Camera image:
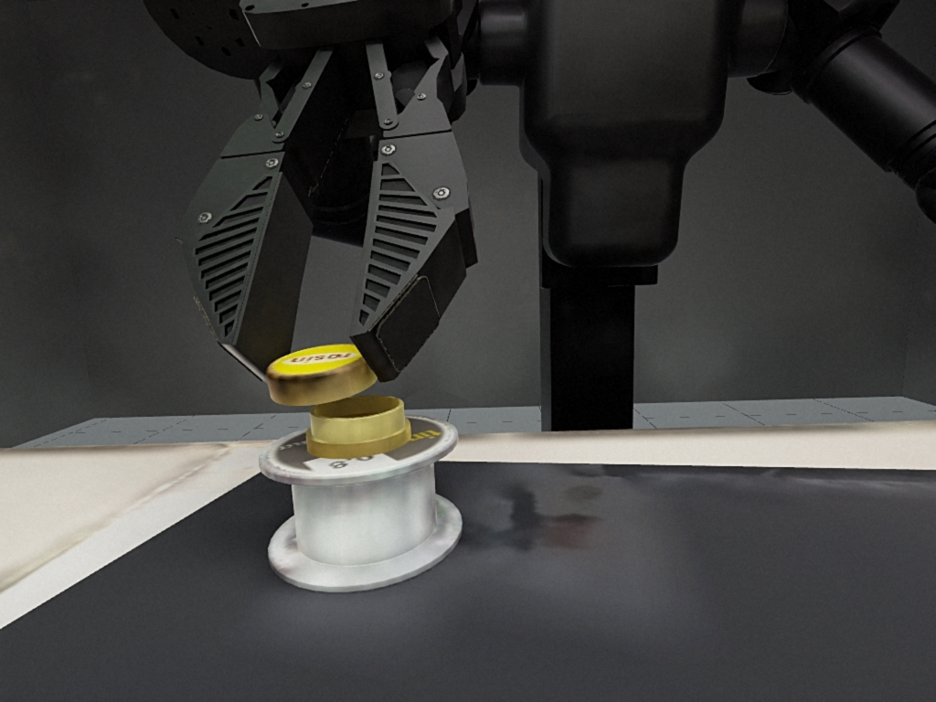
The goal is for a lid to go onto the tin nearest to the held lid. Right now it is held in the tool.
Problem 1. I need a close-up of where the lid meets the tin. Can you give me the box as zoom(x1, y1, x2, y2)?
zoom(190, 250, 490, 550)
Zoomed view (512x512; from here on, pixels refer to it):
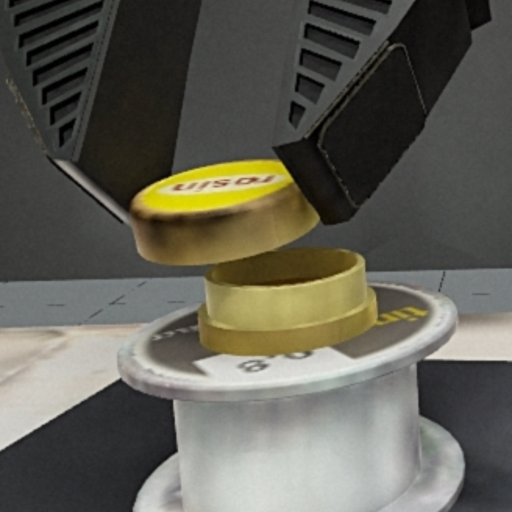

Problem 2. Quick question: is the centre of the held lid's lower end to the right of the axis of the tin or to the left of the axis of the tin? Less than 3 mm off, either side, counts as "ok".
Left

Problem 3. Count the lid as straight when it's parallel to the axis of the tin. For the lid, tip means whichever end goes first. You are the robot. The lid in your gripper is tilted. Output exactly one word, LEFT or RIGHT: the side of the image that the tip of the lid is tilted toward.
RIGHT

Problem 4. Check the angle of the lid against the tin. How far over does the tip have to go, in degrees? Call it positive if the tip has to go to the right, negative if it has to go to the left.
-6°

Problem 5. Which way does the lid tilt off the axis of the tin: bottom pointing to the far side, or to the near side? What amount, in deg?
Far side, 8 degrees

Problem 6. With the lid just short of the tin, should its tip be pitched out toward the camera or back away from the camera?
Out toward the camera
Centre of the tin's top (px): (286, 265)
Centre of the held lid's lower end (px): (231, 228)
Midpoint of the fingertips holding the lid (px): (211, 194)
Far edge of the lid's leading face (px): (230, 202)
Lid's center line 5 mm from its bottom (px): (226, 200)
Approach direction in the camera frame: [0.04, 0.99, 0.15]
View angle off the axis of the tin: 76 degrees
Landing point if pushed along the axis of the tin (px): (235, 269)
